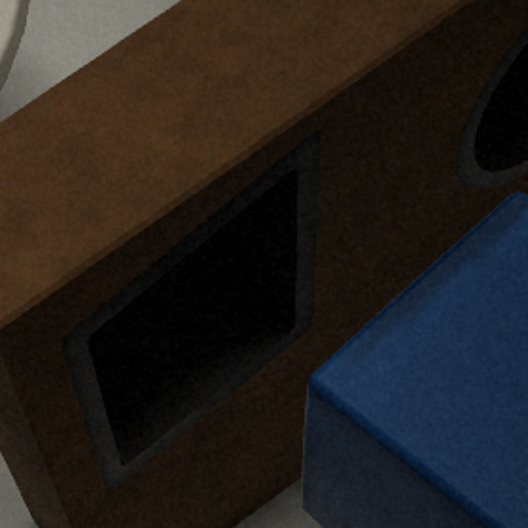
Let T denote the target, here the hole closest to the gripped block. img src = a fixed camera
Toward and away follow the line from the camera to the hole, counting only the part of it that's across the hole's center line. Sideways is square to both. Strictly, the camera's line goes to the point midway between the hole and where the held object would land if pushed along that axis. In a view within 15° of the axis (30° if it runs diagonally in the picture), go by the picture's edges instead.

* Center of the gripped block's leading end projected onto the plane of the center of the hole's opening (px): (269, 254)
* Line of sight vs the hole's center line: 64°
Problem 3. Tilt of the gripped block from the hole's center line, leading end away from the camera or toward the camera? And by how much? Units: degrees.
1° toward
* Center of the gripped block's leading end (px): (392, 361)
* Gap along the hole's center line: 20.1 mm
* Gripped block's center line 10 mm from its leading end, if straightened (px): (463, 422)
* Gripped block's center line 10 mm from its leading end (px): (468, 418)
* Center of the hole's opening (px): (201, 332)
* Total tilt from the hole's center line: 4°
